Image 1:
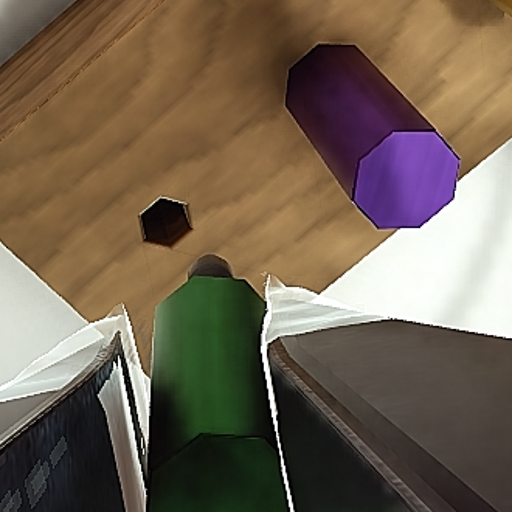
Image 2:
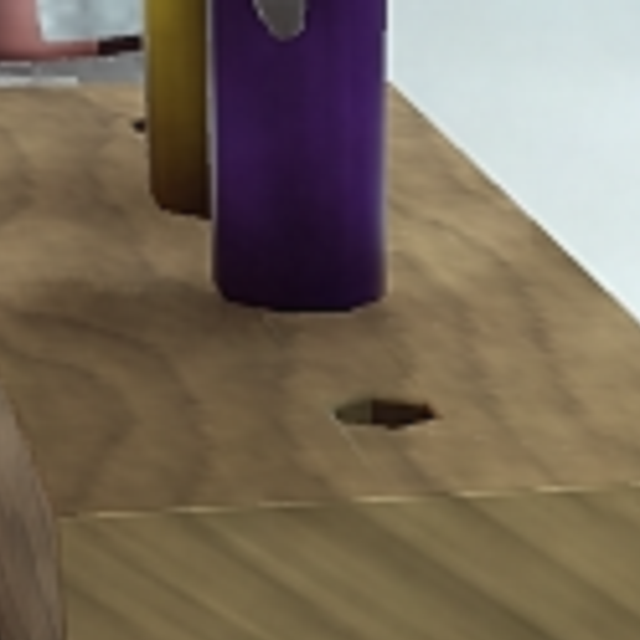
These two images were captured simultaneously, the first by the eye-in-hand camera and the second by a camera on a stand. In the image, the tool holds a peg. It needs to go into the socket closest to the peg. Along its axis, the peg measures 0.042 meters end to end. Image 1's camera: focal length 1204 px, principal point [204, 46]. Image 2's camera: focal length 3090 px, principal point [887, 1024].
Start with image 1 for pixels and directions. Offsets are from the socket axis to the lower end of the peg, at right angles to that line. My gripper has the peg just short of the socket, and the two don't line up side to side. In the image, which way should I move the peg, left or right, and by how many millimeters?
Left, 3 mm
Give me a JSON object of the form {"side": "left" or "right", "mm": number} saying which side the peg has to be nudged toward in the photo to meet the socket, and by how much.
{"side": "left", "mm": 3}
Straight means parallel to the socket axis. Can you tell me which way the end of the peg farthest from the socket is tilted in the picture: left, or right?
Left
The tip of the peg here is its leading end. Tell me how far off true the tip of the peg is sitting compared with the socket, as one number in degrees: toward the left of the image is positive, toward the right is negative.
-6°
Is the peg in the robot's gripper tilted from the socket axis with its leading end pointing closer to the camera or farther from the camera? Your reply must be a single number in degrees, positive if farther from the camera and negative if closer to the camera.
8
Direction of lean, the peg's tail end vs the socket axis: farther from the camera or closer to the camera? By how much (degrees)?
8° closer
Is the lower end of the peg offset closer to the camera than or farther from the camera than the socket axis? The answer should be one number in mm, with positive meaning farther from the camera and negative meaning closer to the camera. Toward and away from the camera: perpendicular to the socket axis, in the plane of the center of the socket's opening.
-6
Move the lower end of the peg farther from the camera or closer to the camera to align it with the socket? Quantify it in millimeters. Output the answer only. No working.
6 mm farther
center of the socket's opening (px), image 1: [166, 223]
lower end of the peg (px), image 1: [209, 260]
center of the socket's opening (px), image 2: [383, 409]
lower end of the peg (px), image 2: [287, 36]
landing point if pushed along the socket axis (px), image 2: [296, 386]
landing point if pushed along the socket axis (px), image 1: [178, 171]
